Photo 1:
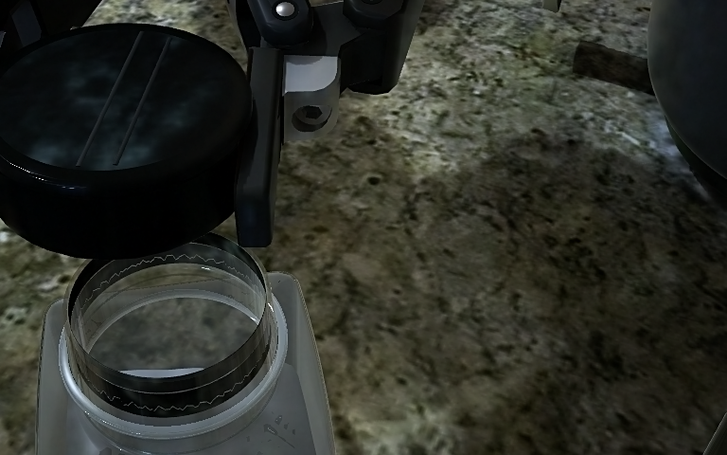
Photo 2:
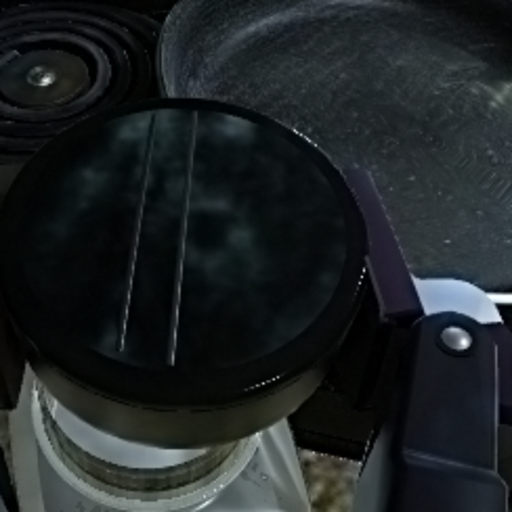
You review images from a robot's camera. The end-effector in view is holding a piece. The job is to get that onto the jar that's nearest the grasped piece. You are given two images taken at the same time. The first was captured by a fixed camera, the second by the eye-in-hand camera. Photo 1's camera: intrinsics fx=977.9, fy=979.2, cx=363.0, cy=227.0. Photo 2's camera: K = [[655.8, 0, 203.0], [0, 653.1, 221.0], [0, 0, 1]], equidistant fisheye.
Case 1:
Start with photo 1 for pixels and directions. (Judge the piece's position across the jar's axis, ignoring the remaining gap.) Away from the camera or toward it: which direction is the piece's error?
Away from the camera.

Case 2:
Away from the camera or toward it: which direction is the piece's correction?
Toward the camera.

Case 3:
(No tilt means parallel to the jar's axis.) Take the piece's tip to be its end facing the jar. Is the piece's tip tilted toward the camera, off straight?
Yes.

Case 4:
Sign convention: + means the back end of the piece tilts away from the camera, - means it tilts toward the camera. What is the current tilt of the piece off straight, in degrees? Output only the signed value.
+2

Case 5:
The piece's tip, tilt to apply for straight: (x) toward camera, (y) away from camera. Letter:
y

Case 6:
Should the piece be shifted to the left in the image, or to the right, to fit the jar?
It should be shifted to the right.
